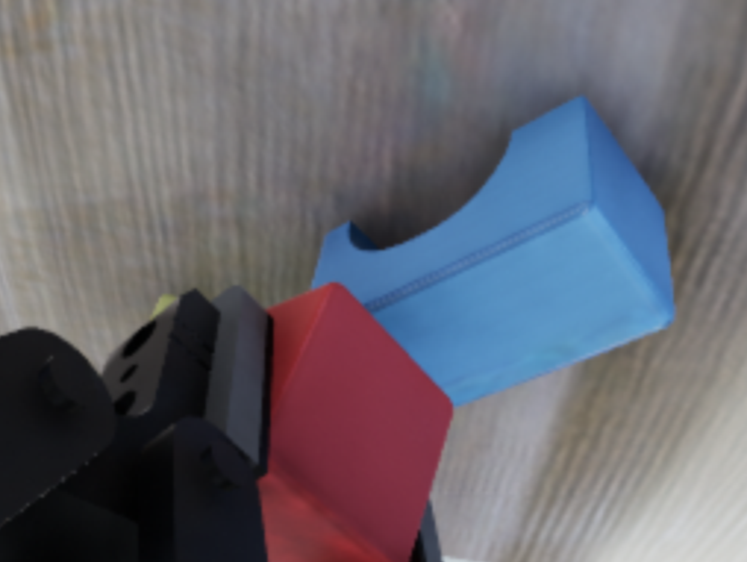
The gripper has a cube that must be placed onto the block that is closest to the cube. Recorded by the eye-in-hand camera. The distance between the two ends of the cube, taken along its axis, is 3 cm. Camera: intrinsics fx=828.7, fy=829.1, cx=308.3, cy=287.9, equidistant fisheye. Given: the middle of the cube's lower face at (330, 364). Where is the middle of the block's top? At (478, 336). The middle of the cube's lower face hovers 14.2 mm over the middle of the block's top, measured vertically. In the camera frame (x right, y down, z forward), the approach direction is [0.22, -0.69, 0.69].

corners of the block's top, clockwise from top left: (291, 343), (589, 201), (678, 327), (394, 433)
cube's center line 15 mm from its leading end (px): (296, 441)
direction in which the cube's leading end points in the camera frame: [0.34, -0.68, 0.65]
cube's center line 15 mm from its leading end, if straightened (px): (308, 443)
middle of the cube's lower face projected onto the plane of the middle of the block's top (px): (347, 300)
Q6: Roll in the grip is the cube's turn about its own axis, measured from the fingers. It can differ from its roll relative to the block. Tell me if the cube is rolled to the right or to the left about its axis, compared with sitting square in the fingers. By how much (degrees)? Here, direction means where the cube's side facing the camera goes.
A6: 0°
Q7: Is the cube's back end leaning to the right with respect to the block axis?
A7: no
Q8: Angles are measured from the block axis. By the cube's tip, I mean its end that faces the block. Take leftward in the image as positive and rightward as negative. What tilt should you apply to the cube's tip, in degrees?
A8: 7°
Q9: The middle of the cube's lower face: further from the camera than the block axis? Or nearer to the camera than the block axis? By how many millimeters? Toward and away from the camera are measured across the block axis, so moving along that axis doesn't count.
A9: 2.9 mm nearer
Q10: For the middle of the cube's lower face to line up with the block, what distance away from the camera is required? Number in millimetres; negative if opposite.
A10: 2.9
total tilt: 7°
